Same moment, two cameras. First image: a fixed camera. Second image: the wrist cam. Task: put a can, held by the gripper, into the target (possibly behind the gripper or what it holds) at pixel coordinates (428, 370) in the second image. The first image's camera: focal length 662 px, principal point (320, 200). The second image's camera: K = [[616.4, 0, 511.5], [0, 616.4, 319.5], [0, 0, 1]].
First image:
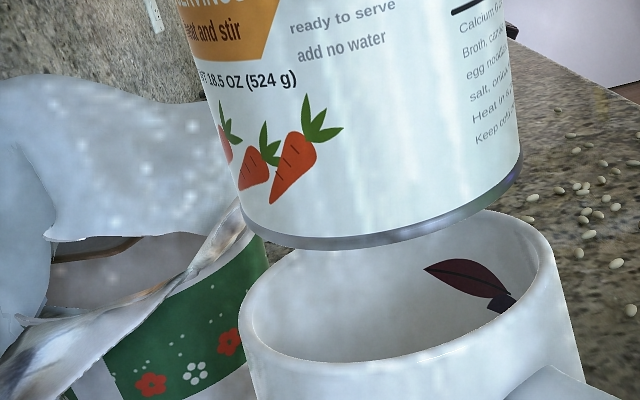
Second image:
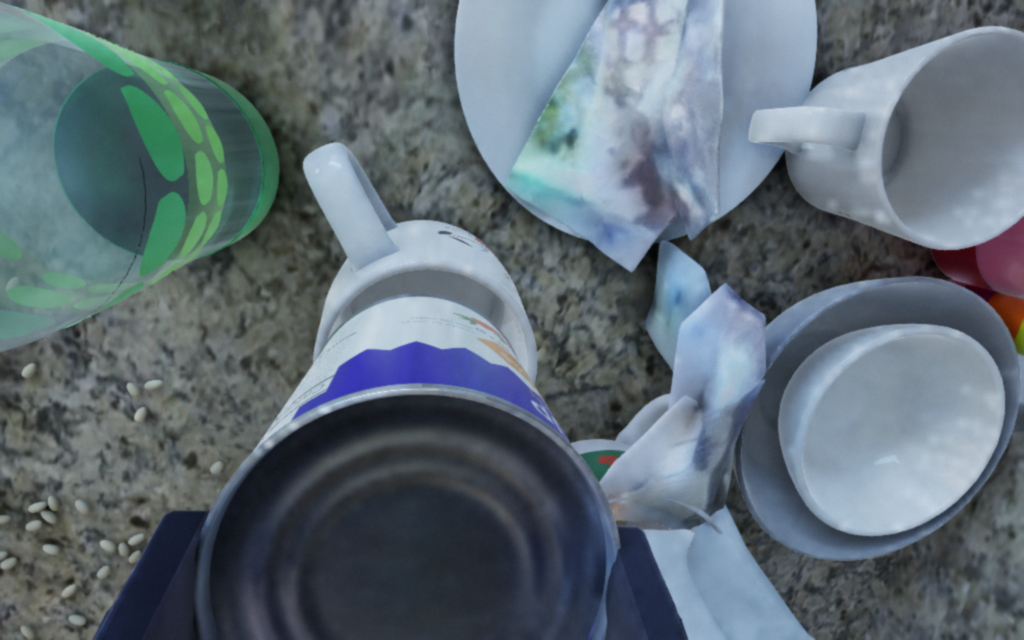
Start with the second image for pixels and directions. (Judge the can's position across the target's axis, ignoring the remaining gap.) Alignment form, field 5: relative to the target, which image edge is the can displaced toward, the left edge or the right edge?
Left edge
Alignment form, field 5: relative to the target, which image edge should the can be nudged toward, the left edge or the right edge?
Right edge
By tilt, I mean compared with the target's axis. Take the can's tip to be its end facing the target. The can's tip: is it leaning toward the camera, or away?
away
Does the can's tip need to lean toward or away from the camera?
It needs to lean toward the camera.
